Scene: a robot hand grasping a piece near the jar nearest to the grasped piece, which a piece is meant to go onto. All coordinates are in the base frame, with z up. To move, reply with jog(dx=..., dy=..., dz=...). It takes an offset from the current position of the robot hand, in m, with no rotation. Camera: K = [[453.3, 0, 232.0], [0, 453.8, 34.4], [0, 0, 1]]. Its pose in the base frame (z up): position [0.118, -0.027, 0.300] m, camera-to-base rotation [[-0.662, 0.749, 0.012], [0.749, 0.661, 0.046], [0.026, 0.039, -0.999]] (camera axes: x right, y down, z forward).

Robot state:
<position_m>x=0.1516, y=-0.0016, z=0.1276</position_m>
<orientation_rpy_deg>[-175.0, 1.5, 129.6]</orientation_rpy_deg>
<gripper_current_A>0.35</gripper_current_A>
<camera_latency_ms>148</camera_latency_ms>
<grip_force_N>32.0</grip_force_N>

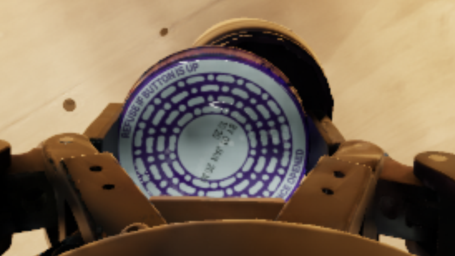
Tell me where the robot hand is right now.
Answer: x=0.1516, y=-0.0016, z=0.1276
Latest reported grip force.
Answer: 32.0 N
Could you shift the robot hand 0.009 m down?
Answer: jog(dx=0.0000, dy=0.0000, dz=-0.0090)
